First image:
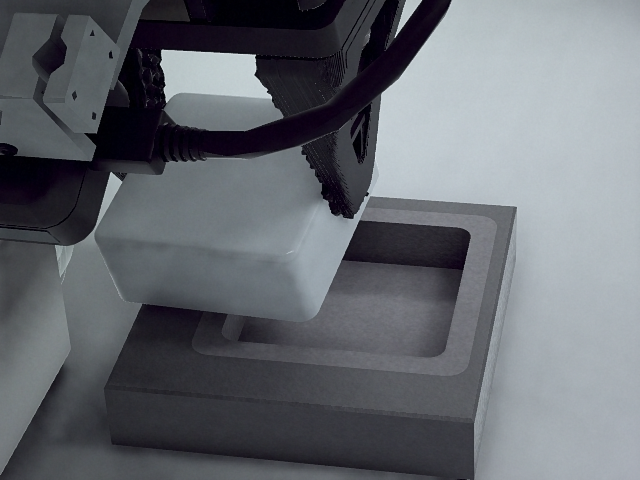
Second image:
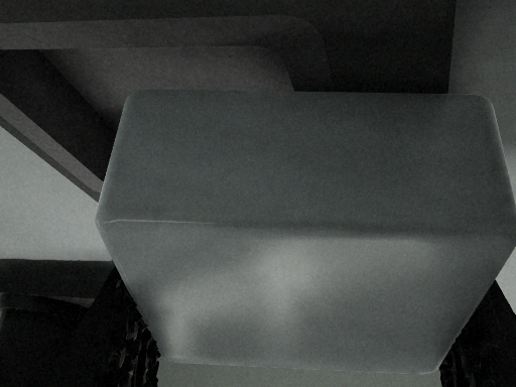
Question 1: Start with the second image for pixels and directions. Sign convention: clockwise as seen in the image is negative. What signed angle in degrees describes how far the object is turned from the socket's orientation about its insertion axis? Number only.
-10
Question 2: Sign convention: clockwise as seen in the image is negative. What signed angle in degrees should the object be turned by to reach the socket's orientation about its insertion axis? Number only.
10
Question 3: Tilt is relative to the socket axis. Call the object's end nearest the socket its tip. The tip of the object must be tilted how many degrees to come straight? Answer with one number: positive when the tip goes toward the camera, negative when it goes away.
+14°
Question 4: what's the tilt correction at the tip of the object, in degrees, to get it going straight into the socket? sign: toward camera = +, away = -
+14°
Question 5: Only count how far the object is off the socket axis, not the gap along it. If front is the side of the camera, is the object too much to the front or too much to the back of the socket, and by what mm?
Too much to the front, 4.5 mm.
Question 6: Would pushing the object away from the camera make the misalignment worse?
No
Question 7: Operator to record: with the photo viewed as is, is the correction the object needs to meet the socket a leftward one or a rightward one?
Leftward
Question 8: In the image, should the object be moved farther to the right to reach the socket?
No
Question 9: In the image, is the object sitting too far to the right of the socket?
Yes
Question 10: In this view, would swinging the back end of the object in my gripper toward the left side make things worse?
No
